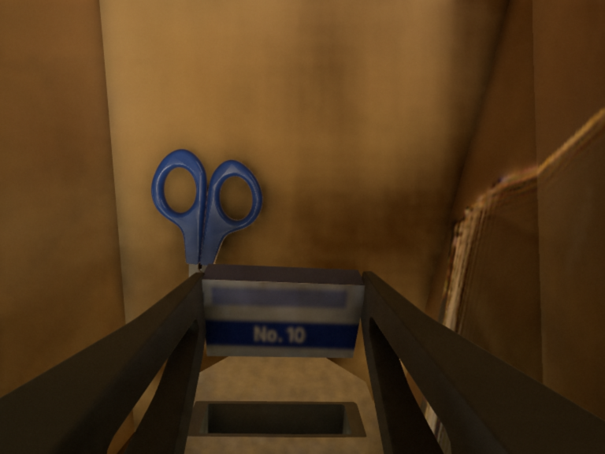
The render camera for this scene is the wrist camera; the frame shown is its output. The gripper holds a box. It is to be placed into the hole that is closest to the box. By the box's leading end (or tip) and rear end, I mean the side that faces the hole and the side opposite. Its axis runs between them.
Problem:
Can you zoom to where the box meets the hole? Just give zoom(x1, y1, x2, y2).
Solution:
zoom(140, 204, 390, 454)
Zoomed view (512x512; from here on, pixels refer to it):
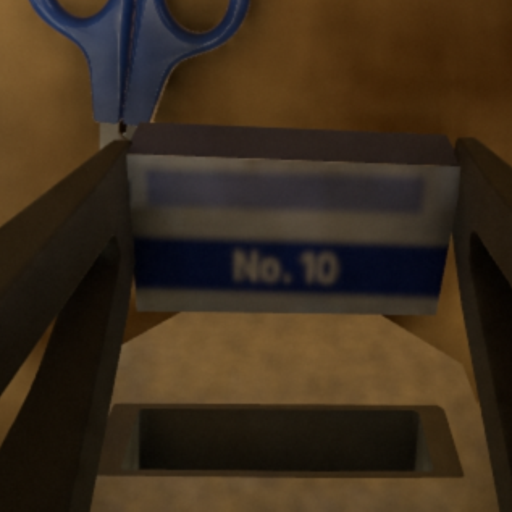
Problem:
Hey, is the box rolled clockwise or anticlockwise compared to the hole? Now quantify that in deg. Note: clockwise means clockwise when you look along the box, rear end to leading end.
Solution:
0 deg
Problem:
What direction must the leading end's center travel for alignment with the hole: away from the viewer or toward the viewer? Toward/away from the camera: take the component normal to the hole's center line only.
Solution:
Toward
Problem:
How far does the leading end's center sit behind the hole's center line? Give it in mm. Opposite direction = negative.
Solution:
+3.1
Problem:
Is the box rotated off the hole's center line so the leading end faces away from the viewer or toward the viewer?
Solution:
Away
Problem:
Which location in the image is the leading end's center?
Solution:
(288, 291)
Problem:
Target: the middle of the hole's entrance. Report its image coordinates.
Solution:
(279, 438)
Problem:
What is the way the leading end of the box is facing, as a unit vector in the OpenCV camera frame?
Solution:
[-0.06, 0.96, 0.27]
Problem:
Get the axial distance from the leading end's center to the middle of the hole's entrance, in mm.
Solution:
26.3 mm
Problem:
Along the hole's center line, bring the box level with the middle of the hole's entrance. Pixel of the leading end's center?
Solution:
(282, 425)
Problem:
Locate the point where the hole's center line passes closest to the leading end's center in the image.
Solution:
(285, 301)
